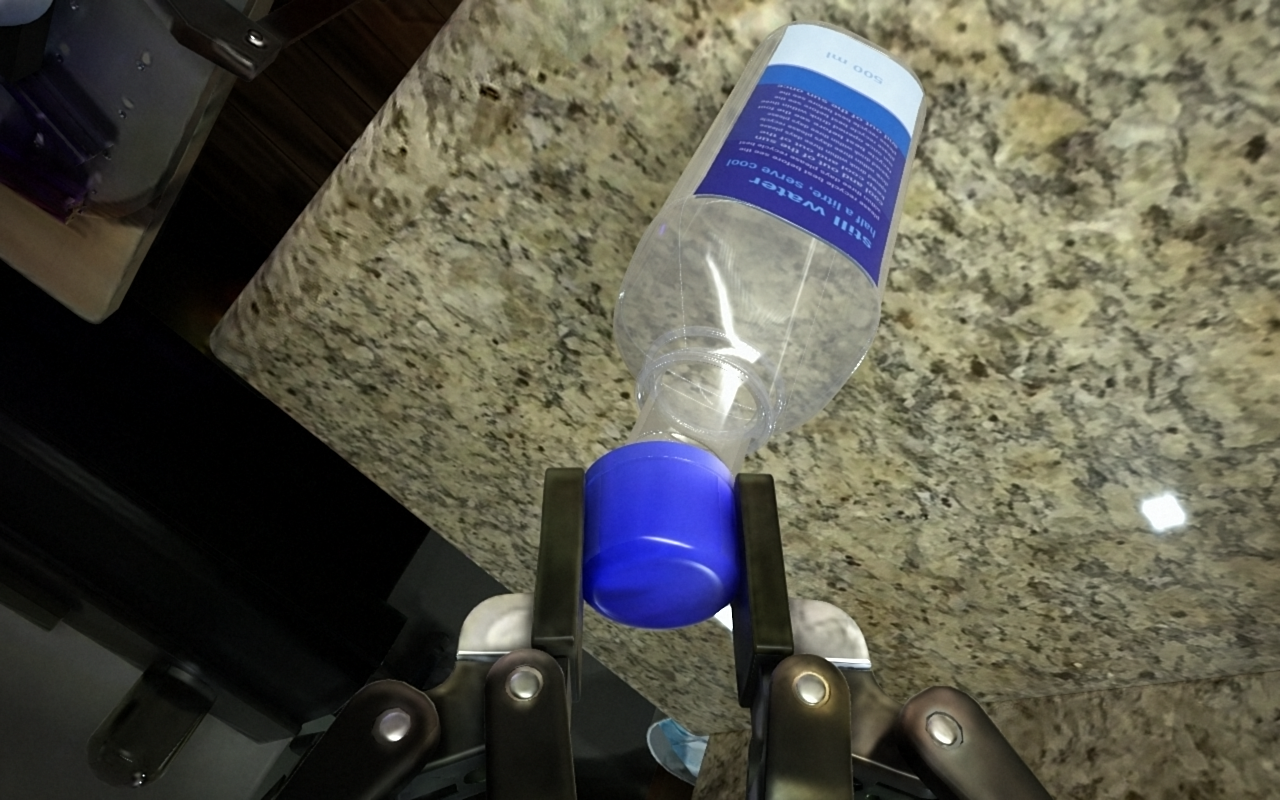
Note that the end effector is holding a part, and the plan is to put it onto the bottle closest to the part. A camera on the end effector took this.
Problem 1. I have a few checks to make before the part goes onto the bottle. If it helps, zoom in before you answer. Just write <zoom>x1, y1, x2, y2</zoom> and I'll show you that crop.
<zoom>490, 300, 850, 660</zoom>
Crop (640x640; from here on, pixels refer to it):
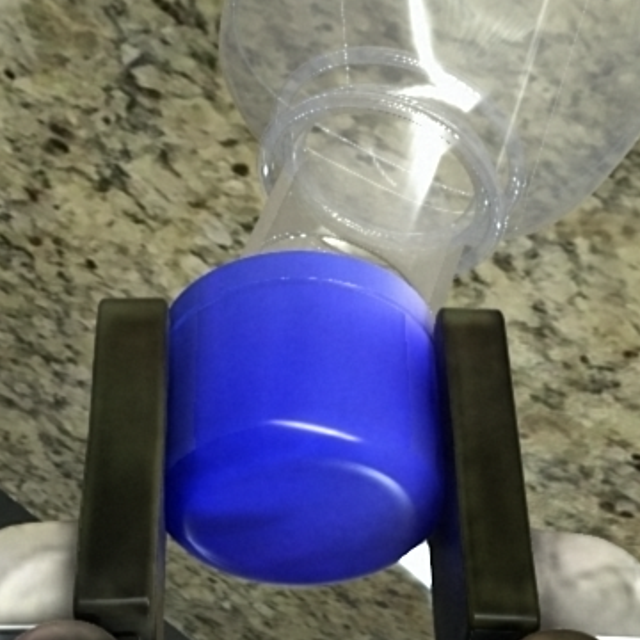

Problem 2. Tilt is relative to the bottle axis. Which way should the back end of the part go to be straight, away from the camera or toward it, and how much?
Away from the camera, 5 degrees.

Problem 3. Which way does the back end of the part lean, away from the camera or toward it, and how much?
Toward the camera, 5 degrees.

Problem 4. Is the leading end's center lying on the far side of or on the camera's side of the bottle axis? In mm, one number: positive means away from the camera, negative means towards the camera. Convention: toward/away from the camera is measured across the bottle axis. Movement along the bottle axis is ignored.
-6.7

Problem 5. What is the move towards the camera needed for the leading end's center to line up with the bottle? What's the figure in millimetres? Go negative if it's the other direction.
-6.7

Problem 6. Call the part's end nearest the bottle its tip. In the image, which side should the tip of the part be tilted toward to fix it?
Right

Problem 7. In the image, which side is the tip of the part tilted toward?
Left
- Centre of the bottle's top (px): (334, 300)
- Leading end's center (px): (298, 341)
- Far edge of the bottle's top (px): (310, 357)
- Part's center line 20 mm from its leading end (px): (299, 494)
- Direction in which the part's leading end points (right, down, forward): [0.01, -0.71, 0.71]
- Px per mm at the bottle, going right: 8.3

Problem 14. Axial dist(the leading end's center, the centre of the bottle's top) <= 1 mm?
No
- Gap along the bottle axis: 12.7 mm
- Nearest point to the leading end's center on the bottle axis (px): (301, 380)
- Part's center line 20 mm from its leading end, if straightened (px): (237, 485)
